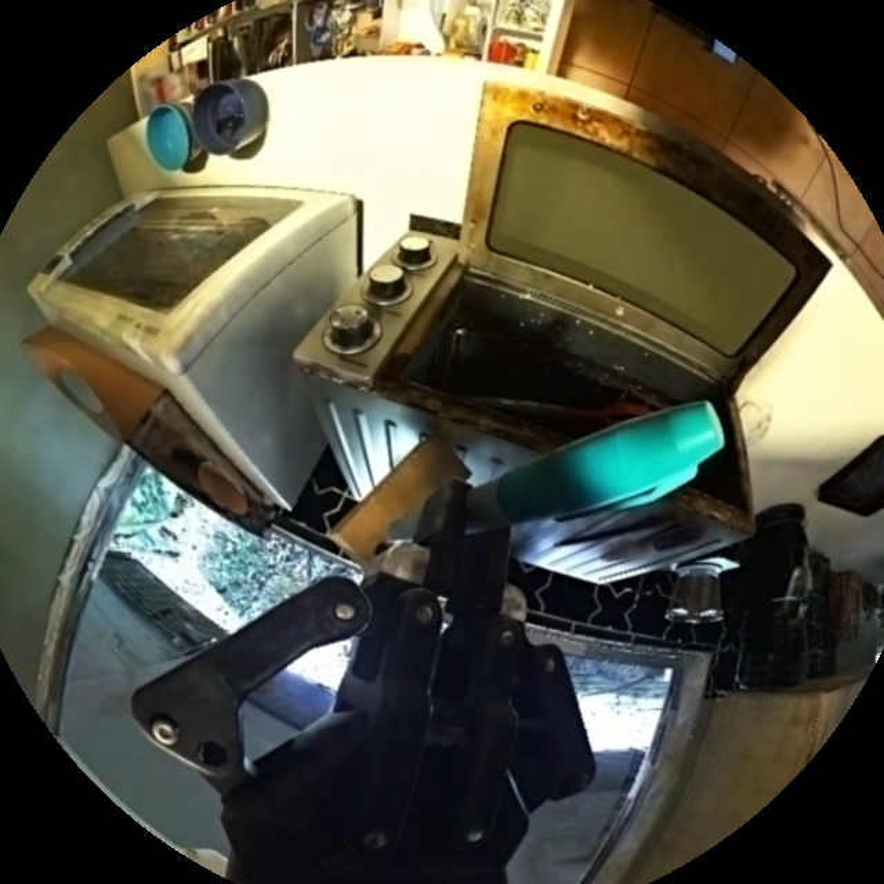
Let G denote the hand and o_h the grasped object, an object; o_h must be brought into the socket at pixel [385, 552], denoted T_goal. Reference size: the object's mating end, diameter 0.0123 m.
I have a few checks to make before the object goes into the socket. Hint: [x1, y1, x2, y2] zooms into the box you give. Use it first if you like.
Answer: [310, 450, 450, 590]
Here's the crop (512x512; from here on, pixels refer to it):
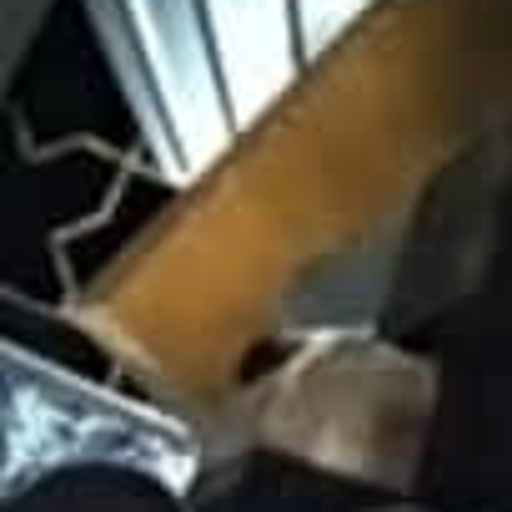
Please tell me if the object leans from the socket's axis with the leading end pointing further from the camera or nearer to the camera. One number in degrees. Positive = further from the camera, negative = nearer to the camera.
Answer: 2
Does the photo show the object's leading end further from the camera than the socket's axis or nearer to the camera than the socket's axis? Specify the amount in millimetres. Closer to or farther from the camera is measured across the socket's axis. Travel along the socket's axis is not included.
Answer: nearer, 8.7 mm
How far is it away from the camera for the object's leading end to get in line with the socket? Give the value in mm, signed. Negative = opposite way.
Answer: 8.7
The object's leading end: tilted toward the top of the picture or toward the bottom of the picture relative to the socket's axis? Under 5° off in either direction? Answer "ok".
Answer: ok
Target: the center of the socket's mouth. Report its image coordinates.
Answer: (276,375)
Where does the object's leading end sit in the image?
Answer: (299,306)
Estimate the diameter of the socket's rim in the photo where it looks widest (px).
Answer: 81 px
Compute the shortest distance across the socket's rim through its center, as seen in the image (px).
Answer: 75 px
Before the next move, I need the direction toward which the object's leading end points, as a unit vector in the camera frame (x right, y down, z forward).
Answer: [-0.48, 0.33, 0.81]
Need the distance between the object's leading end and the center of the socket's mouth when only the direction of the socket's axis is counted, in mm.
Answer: 33.3 mm
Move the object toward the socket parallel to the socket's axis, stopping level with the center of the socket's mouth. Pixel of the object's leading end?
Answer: (226,312)
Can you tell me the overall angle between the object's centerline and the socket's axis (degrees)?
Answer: 4°
